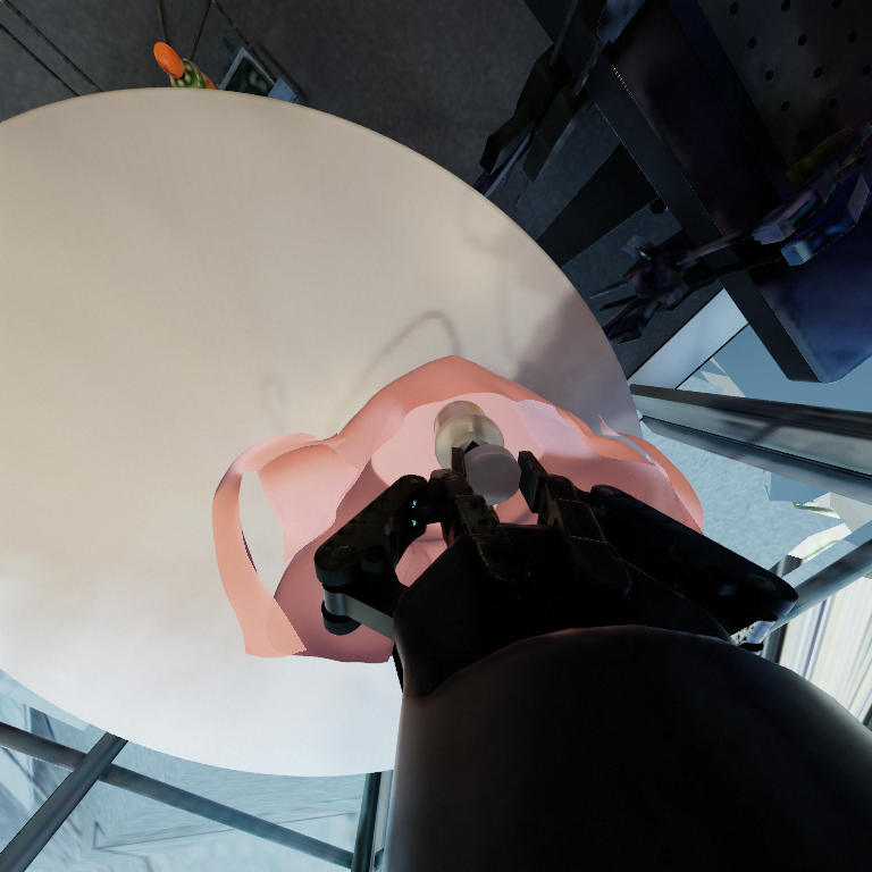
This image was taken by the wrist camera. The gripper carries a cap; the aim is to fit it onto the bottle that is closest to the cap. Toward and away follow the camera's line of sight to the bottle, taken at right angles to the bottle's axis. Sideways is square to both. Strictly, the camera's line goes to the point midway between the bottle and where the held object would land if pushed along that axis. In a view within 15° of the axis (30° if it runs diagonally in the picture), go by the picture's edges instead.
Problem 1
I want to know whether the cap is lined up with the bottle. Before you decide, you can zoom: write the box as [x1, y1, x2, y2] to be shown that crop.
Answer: [430, 410, 550, 530]
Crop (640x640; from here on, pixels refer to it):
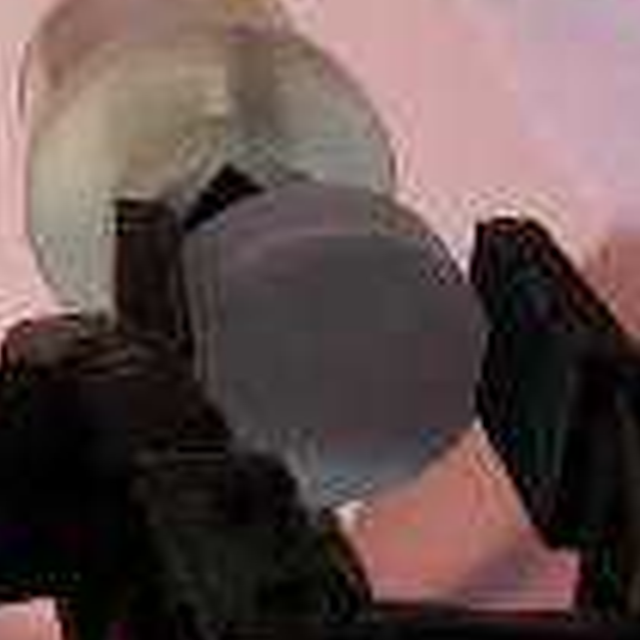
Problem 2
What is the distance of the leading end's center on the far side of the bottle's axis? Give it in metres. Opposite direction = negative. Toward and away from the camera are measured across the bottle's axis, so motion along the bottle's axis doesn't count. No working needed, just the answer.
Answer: 0.0058
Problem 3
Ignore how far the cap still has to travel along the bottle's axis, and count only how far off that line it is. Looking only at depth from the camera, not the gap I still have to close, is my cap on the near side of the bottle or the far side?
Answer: It's on the far side.
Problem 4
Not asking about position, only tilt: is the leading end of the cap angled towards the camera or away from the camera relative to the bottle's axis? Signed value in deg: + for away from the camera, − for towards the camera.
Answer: -7
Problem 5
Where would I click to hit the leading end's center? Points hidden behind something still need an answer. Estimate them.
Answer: (305, 322)
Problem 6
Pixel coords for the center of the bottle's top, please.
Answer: (239, 269)
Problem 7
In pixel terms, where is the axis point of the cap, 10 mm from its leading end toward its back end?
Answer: (323, 367)
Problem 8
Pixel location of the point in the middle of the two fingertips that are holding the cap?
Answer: (313, 282)
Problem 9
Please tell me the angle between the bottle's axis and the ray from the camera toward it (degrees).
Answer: 25°
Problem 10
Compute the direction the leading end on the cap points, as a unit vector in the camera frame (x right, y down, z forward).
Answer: [-0.03, -0.42, 0.91]
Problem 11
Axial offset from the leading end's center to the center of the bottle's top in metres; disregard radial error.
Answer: 0.0093 m
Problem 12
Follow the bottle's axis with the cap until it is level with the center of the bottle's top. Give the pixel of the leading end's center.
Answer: (289, 291)
